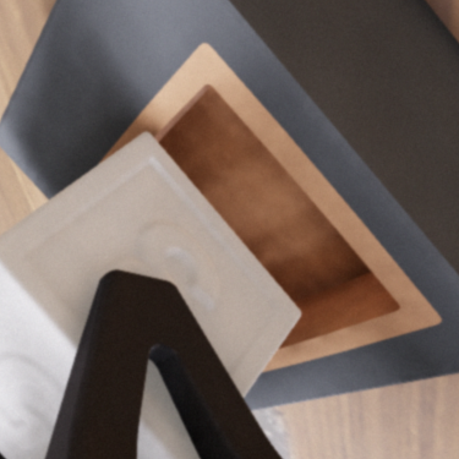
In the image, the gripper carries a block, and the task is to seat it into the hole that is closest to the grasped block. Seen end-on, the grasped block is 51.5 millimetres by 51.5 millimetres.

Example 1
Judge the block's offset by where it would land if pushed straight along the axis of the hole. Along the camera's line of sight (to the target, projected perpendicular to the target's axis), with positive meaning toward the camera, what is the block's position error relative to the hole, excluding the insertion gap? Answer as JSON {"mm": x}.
{"mm": -12.7}
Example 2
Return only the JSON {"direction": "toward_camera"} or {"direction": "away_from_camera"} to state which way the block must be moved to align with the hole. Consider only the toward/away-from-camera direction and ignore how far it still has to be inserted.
{"direction": "toward_camera"}
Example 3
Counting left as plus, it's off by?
7.1 mm
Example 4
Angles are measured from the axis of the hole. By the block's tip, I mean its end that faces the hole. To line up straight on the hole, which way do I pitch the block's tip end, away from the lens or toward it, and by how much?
Toward the lens, 11°
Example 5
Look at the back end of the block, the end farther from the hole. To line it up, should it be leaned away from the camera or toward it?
Away
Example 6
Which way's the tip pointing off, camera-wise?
Away from the camera.
